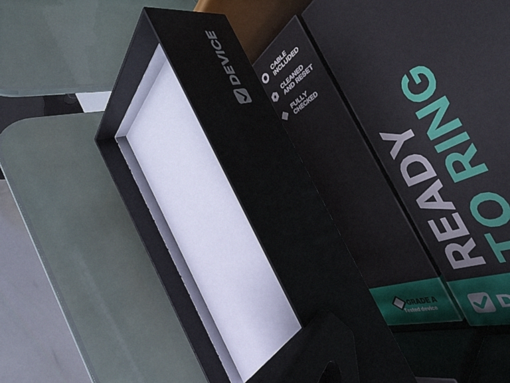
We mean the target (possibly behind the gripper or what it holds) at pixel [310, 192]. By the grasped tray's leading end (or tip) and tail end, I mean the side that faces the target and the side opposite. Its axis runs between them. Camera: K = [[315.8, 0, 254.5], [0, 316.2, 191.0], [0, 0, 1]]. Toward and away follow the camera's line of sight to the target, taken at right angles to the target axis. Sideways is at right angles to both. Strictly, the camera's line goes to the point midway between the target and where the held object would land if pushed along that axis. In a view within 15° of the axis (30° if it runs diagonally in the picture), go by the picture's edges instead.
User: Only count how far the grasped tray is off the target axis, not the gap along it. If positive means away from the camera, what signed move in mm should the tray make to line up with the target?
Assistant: +9 mm

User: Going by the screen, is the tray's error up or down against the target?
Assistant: The error is down on the screen.

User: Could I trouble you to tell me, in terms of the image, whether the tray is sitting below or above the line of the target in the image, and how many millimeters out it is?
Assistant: Below, 12 mm
